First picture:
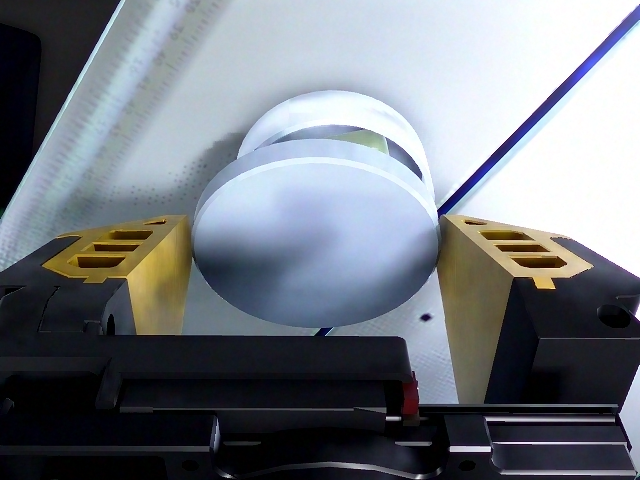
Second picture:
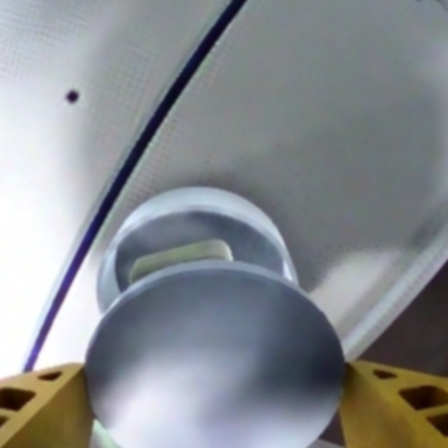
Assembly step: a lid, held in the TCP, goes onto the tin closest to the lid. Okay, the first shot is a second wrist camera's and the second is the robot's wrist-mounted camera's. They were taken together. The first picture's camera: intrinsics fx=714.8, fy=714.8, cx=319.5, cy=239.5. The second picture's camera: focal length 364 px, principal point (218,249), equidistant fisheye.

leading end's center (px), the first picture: (316,234)
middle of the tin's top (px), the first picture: (332,210)
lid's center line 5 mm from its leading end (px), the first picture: (316,247)
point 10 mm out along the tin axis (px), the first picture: (333,229)
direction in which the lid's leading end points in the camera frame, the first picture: [0.00, -0.73, 0.69]
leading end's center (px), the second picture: (214,380)
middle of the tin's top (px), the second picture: (196,303)
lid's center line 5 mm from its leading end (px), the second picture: (214,391)
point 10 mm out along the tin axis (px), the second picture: (194,322)
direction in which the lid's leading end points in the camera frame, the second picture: [-0.01, -0.26, 0.97]
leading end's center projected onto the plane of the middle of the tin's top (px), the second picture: (214,326)
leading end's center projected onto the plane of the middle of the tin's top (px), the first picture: (315,187)
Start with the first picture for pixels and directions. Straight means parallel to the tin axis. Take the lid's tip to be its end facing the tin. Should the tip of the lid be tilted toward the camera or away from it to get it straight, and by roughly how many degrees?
Away from the camera, 9.8°
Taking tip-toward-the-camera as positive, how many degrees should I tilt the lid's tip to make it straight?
-9.8 degrees
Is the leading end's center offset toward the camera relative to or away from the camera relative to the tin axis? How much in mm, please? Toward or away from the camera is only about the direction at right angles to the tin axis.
toward, 9.2 mm
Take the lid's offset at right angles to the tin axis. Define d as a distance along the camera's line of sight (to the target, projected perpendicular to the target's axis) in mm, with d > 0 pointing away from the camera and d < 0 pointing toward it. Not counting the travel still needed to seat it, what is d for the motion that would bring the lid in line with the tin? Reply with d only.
9.2
